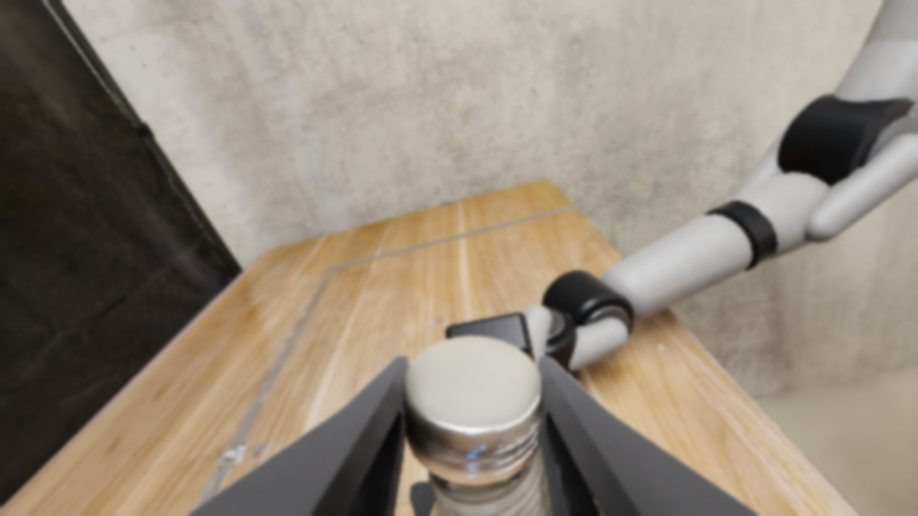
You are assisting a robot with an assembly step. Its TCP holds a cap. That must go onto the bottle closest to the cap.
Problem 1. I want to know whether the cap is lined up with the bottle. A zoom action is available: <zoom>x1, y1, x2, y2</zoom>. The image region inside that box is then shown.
<zoom>370, 316, 570, 516</zoom>
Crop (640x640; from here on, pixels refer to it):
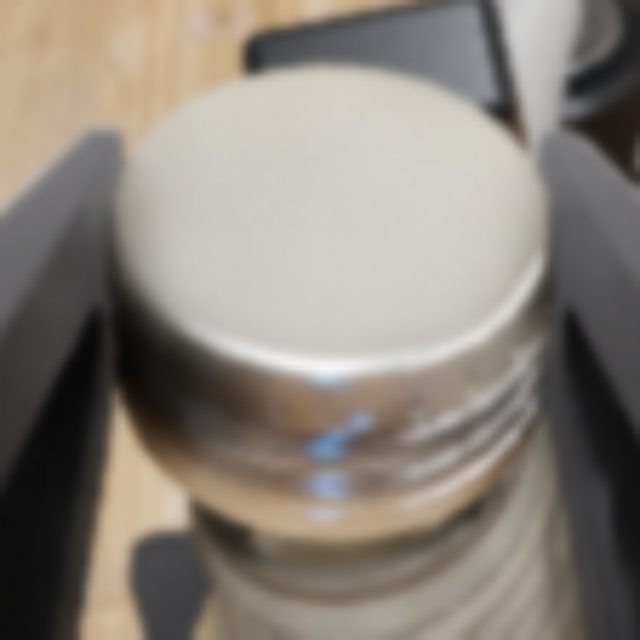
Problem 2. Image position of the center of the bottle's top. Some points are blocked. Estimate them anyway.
(348, 411)
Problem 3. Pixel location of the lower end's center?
(329, 338)
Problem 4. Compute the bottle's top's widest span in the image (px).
358 px
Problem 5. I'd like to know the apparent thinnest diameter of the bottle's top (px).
297 px
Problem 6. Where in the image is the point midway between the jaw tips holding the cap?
(330, 182)
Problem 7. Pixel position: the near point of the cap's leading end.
(394, 534)
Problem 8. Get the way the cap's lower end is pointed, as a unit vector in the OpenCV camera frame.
[0.01, 0.90, 0.43]
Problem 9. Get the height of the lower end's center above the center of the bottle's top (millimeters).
10 mm
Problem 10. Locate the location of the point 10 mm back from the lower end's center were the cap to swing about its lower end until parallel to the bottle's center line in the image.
(302, 258)
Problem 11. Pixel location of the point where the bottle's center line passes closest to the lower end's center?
(322, 335)
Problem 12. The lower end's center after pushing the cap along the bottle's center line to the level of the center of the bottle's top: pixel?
(355, 414)
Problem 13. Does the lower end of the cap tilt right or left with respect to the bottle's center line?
Left
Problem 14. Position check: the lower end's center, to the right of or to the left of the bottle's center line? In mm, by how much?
Right, 1 mm
